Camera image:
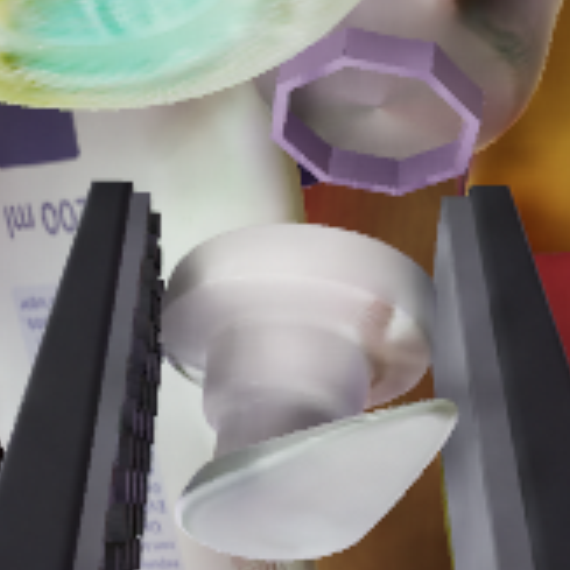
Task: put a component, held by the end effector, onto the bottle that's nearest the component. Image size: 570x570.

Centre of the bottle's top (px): (372, 130)
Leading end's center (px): (303, 296)
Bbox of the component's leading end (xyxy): [169, 216, 440, 364]
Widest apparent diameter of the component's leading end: 273 px
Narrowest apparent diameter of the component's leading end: 146 px
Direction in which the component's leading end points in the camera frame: [0.07, -0.81, 0.57]
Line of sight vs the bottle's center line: 52°
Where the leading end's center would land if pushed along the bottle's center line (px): (332, 140)
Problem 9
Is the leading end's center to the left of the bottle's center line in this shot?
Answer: Yes
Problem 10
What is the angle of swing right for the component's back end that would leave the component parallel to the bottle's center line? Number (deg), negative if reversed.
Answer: -5
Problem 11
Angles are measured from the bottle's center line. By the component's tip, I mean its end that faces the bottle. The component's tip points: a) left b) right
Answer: a
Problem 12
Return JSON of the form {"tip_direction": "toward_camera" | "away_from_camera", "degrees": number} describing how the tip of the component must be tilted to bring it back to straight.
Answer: {"tip_direction": "toward_camera", "degrees": 2}
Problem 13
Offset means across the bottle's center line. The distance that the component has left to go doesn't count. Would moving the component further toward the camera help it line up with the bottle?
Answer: Yes
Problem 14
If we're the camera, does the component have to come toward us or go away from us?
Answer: toward us
